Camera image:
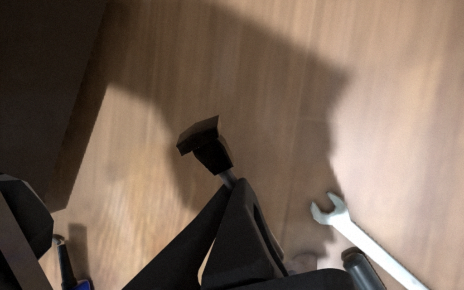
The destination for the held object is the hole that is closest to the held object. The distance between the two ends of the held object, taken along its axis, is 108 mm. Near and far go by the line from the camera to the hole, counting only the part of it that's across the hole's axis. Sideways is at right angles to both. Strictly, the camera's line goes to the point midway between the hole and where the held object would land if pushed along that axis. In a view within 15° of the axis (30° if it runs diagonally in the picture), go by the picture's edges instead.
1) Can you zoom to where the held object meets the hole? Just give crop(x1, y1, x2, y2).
crop(250, 190, 350, 290)
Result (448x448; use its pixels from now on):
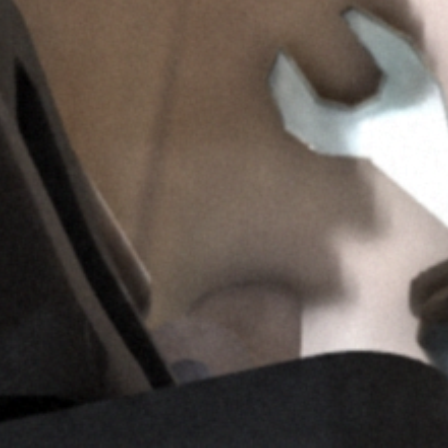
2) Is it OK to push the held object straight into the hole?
Not yet. Shift the held object 1.7 mm left and 2.2 mm toward the camera. Then slide it straight in.
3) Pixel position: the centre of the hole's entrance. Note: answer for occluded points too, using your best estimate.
(184, 388)
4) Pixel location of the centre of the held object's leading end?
(142, 310)
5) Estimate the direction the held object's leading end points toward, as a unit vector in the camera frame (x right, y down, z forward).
[0.45, 0.74, 0.50]
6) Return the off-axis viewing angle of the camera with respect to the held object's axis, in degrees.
37°
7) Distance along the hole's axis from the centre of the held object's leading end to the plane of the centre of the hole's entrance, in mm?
16.8 mm
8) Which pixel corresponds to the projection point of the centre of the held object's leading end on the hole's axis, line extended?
(140, 329)
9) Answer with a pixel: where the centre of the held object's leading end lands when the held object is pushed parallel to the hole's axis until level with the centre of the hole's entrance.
(185, 369)
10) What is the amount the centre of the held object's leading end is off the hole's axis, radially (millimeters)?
2.8 mm
